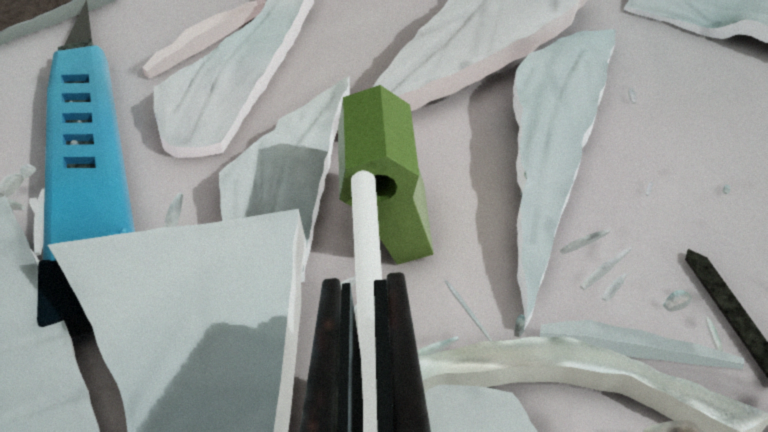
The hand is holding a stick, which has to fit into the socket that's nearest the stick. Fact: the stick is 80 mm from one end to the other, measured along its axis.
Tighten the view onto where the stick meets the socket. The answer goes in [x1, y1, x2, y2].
[310, 120, 460, 270]
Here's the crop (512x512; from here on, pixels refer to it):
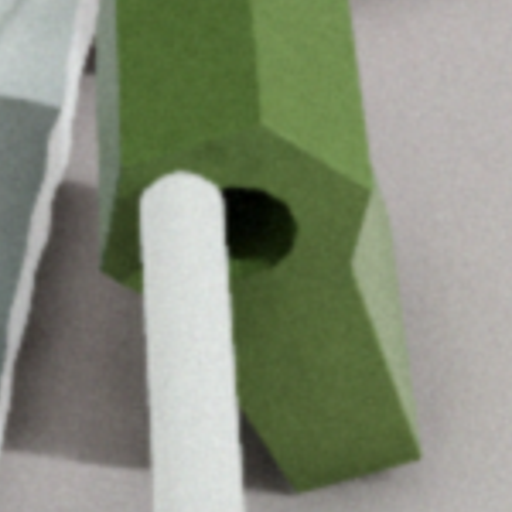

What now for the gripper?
Swing the stick's rear end 13 deg toward the viewer, pivoting on its leading end. Move the stick 4.5 mm to the right and 6.4 mm away from the viewer. Then slide it straight in.

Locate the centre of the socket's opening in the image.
(235,233)

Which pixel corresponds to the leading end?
(180,185)

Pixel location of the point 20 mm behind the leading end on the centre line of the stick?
(192,387)

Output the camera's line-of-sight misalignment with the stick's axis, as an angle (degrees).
55

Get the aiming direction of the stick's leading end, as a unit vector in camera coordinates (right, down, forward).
[-0.06, -0.84, 0.53]

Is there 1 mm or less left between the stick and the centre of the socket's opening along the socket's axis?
Yes

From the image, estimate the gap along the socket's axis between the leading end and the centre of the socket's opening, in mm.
0.6

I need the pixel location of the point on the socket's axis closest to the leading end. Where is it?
(236,237)

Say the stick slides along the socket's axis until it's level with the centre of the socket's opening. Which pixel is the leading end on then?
(180,181)
